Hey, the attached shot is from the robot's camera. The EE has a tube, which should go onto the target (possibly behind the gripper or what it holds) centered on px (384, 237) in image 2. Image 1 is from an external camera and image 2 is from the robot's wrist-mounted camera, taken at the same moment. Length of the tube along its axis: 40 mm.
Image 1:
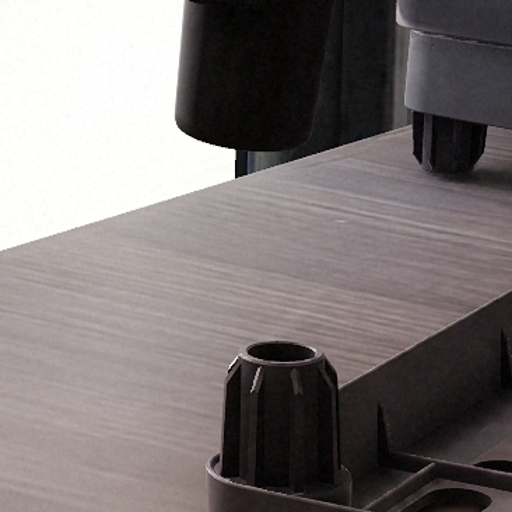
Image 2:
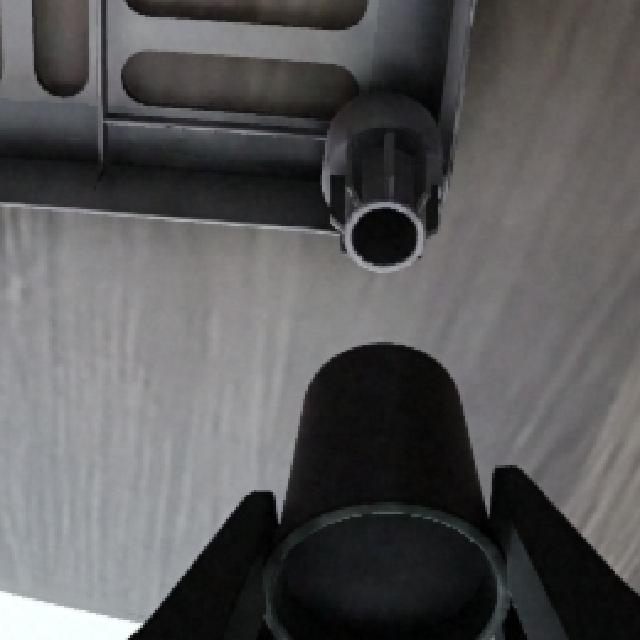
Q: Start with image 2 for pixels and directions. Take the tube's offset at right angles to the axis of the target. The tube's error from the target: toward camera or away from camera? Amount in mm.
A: Away from camera, 8 mm.
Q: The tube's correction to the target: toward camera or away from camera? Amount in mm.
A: Toward camera, 8 mm.
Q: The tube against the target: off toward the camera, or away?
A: away
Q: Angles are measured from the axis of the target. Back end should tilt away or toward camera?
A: away
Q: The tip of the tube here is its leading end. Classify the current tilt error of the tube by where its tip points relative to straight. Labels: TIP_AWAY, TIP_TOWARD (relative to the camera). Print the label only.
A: TIP_AWAY
